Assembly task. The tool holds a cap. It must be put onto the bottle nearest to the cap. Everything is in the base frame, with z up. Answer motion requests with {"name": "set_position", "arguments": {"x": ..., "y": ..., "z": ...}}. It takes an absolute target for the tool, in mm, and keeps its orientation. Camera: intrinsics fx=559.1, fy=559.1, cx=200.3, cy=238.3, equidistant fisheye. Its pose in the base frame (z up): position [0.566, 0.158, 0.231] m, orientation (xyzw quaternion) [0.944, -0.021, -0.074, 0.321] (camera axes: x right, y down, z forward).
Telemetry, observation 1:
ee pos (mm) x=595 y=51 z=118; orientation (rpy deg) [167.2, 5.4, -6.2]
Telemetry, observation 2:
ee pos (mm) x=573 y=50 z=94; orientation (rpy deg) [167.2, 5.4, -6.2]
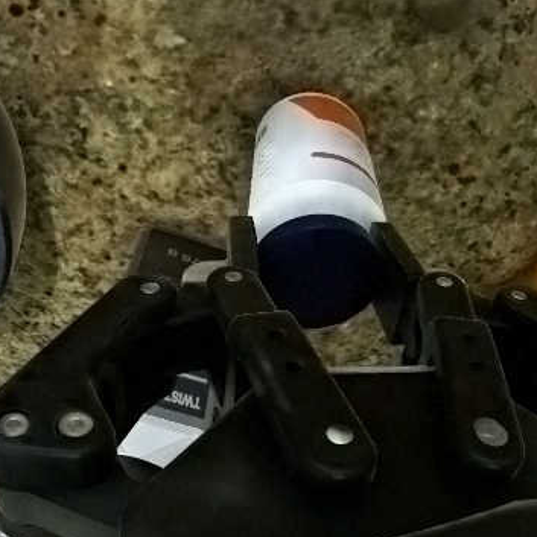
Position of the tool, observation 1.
x=595 y=51 z=118
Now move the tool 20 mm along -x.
{"name": "set_position", "arguments": {"x": 553, "y": 50, "z": 94}}
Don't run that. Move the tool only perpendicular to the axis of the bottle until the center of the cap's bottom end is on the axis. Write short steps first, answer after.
Now at x=573 y=50 z=94
Move by x=2 y=-13 z=0
x: 573 + 2 = 575
y: 50 - 13 = 37
z: 94 + 0 = 94
=> {"name": "set_position", "arguments": {"x": 575, "y": 37, "z": 94}}
